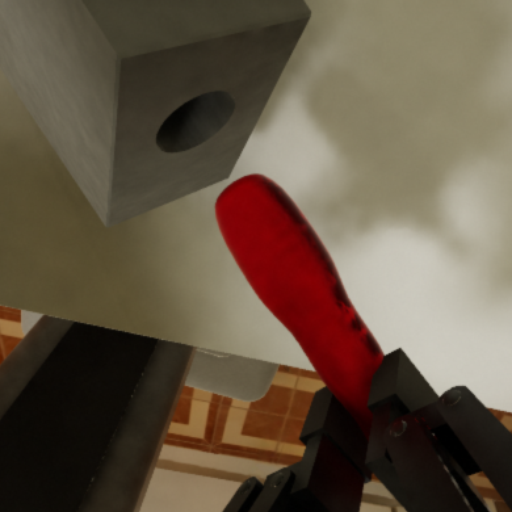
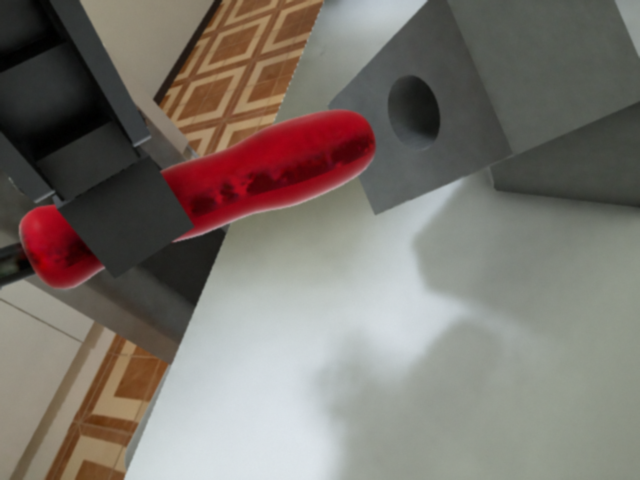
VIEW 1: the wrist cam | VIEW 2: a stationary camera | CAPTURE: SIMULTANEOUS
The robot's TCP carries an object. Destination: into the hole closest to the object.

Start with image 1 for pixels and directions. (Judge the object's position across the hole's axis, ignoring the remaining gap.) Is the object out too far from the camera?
Yes

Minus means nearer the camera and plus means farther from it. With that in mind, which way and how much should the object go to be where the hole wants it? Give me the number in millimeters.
-2.7 mm
